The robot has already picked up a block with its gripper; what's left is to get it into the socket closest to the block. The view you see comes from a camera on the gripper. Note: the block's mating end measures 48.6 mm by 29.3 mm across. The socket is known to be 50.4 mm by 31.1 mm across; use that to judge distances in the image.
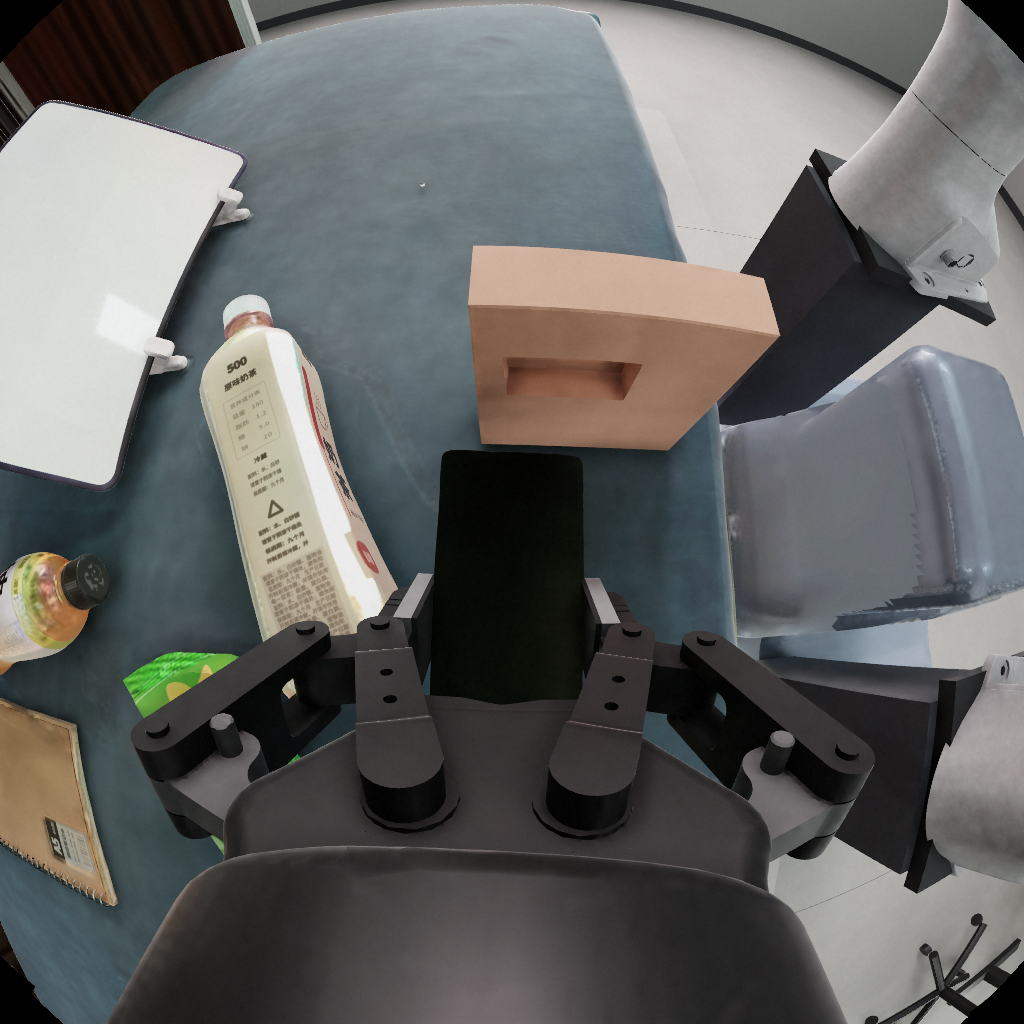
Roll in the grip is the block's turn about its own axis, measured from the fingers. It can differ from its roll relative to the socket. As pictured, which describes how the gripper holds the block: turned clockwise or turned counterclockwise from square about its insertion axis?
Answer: It's held turned clockwise from square.
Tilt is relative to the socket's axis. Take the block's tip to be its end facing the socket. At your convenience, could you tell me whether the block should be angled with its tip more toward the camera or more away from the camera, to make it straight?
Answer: Toward
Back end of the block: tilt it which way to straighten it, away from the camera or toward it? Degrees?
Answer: Away from the camera, 2°
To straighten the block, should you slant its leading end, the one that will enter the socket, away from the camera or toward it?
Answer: toward
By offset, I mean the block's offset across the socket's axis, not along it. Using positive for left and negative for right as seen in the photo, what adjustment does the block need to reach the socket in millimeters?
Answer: -21.9 mm
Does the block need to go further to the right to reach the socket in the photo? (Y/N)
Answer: Y
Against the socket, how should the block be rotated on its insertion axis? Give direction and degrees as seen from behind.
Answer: Anticlockwise 3°
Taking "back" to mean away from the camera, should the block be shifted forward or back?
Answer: forward
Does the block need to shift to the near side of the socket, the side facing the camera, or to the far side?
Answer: near
